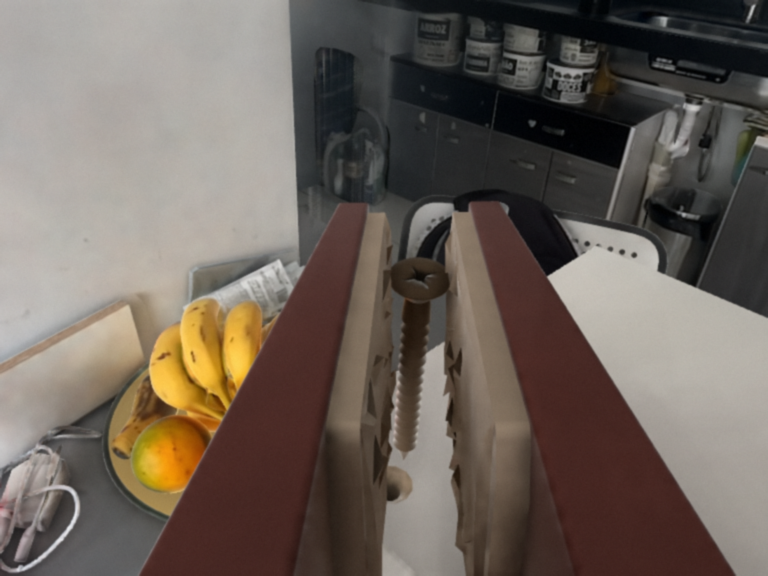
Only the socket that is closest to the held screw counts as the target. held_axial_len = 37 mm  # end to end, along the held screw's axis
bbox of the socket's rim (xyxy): [371, 468, 409, 500]
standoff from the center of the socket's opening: 10.3 mm
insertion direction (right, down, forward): [-0.04, 0.83, 0.55]
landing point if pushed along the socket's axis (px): (399, 502)
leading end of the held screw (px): (403, 460)
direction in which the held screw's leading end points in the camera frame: [-0.03, 0.76, 0.65]
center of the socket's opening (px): (390, 484)

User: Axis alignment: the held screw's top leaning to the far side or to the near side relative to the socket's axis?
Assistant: near side
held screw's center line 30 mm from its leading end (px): (416, 318)

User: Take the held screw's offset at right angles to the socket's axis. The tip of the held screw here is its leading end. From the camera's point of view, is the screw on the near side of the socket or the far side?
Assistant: The near side.

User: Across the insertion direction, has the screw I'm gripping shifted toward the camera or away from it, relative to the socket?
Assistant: It has shifted toward the camera.
